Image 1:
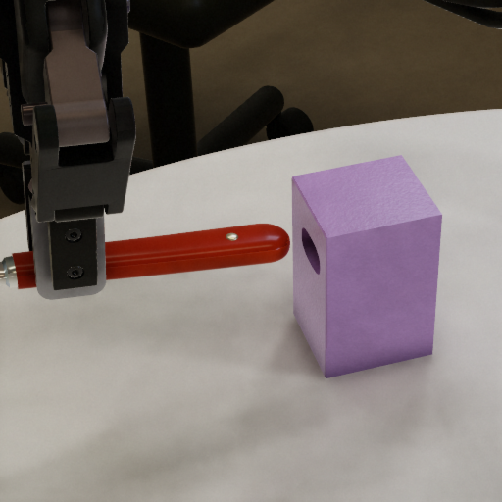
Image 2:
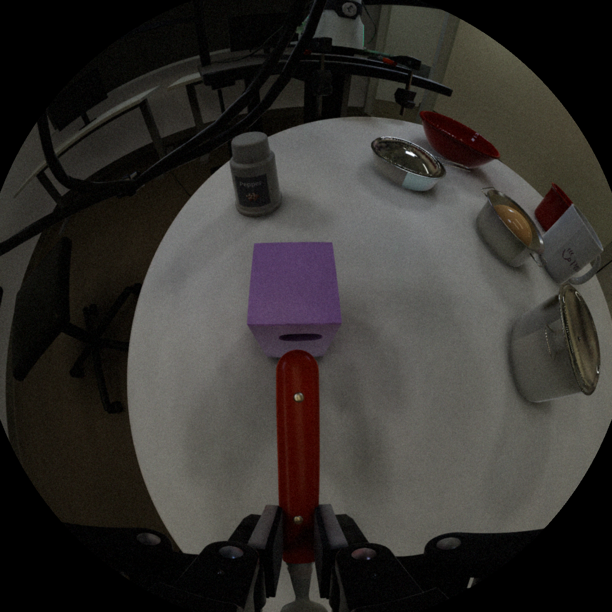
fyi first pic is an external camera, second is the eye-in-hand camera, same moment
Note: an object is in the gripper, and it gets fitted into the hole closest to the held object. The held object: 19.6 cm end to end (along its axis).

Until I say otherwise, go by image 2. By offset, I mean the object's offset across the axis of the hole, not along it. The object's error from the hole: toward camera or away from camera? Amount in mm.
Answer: Toward camera, 5.3 mm.
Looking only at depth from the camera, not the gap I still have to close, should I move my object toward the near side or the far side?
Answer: Toward the far side.
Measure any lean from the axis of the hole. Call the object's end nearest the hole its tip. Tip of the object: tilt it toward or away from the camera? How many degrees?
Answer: Toward, 4°
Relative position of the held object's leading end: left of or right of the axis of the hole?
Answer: left
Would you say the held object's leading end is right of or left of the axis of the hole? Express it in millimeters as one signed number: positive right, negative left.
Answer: -1.6
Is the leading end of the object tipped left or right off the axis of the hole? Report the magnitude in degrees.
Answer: 1 degree right
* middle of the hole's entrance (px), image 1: (310, 250)
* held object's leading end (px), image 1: (289, 239)
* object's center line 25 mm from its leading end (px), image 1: (217, 250)
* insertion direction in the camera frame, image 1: [0.96, -0.20, 0.21]
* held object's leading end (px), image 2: (297, 350)
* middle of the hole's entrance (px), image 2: (300, 337)
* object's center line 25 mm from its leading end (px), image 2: (298, 410)
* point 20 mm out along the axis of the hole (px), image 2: (302, 382)
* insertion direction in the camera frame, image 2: [-0.04, -0.91, 0.41]
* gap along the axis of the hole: 7.1 mm
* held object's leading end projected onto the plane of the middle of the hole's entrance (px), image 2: (296, 334)
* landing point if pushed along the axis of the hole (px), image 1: (309, 235)
